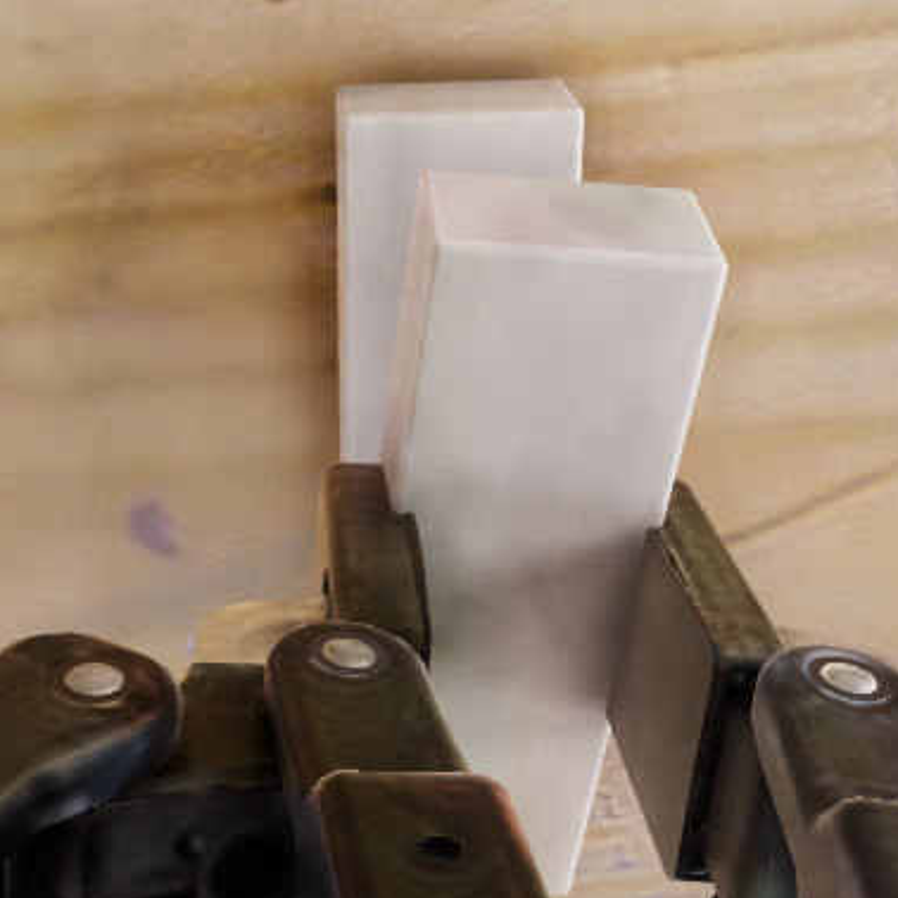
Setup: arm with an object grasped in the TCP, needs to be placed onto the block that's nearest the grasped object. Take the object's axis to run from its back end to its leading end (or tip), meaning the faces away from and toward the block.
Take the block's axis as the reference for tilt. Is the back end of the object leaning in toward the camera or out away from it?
away
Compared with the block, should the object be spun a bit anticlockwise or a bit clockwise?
anticlockwise
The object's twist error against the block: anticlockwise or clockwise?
The twist error is clockwise.
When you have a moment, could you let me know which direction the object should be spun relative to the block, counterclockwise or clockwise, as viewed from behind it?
Counterclockwise
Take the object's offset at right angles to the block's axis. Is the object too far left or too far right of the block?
right
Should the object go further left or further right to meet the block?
left
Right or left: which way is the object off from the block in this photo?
It's off to the right.
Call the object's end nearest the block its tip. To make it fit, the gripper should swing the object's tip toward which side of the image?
Left
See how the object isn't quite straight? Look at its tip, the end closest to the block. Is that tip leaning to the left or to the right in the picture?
Right
